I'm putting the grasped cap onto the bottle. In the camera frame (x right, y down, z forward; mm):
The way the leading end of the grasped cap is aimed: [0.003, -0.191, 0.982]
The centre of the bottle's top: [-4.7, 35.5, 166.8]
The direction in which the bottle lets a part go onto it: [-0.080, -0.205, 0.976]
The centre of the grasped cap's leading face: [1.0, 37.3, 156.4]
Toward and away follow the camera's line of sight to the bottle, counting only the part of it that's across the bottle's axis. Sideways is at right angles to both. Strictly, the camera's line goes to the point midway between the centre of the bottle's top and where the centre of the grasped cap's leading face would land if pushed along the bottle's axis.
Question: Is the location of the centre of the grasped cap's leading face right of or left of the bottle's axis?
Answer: right

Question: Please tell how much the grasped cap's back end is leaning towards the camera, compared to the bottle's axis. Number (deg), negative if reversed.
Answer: 1

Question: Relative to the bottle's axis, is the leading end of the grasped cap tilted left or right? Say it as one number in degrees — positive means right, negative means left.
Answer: 5
